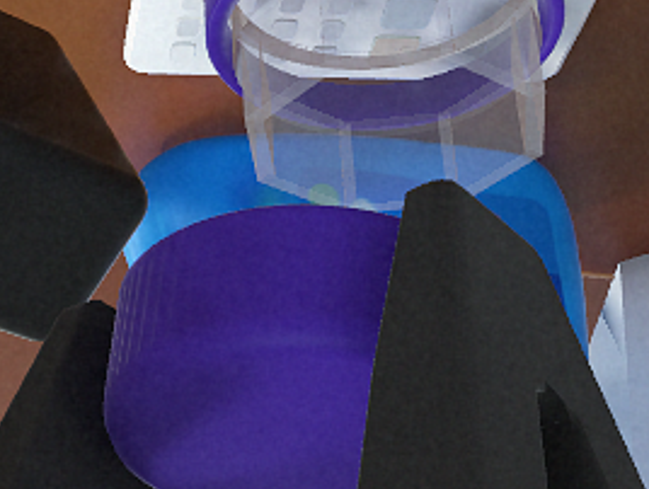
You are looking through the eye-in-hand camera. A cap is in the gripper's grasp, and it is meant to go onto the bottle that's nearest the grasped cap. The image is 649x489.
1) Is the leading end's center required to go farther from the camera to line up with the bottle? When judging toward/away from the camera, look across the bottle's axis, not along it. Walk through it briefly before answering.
Leading end at (310,312), bottle at (397,138)
Gap along the axis ≈ 11.4 mm
Pushed straight on, it lands at (301,182)
Its miss has a component of 36.1 px farther from the camera
Scale that way ≈ 6.47 px/mm
Offset = 36.1 / 6.47 = 5.6 mm
Answer: No
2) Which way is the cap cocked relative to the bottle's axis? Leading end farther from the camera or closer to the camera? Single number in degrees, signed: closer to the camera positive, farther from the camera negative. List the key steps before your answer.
Leading end at (310,312)
10 mm back along its center line: (308,431)
If it were straight, that would be at (319,436)
The difference has a component of 5.0 px closer to the camera
At about 5.32 px/mm, that's 5.0 / 5.32 = 0.9 mm
Its back end leans asin(0.9 / 10) = 5° that way, so its leading end points farther from the camera
Answer: -5
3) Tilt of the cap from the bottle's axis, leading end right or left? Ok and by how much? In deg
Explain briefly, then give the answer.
Leading end at (310,312)
10 mm back along its center line: (308,431)
If it were straight, that would be at (319,436)
The difference has a component of 10.1 px left
At about 13.67 px/mm, that's 10.1 / 13.67 = 0.7 mm
Its back end leans asin(0.7 / 10) = 4° that way, so its leading end points right
Answer: 4 deg right
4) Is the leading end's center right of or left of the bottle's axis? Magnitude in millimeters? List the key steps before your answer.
Leading end at (310,312), bottle at (397,138)
Gap along the axis ≈ 11.4 mm
Pushed straight on, it lands at (301,182)
Its miss has a component of 99.5 px left
Scale that way ≈ 12.66 px/mm
Offset = 99.5 / 12.66 = 7.9 mm
Answer: 7.9 mm left
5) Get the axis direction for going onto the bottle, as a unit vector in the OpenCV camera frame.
[-0.04, -0.81, 0.59]
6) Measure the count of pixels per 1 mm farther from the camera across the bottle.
6.7
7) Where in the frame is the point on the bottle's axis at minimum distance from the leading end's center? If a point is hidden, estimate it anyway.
(411,270)
